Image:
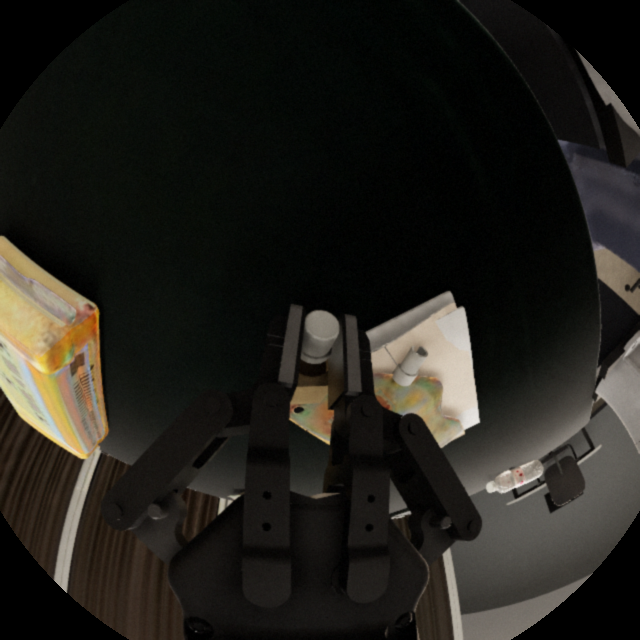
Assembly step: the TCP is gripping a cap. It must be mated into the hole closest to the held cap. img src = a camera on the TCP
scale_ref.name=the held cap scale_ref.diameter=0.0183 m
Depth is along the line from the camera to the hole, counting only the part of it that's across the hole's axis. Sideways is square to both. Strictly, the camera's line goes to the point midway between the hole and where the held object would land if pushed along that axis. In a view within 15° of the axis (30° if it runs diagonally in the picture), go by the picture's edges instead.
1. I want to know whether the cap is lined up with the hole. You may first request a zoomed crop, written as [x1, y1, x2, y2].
[250, 300, 350, 400]
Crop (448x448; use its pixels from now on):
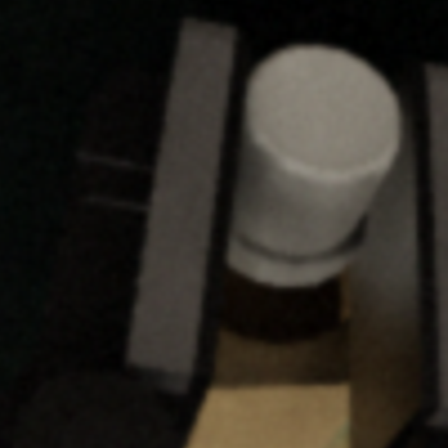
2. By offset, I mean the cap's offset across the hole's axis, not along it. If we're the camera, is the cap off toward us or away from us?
away from us
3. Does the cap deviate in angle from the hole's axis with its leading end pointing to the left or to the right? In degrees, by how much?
Right, 1 degree
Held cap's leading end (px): [281, 208]
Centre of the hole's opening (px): [269, 248]
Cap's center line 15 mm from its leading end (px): [315, 131]
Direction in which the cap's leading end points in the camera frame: [-0.23, 0.57, 0.79]
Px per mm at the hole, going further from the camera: 8.1
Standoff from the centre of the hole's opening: 3.6 mm
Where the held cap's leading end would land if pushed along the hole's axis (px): [273, 225]
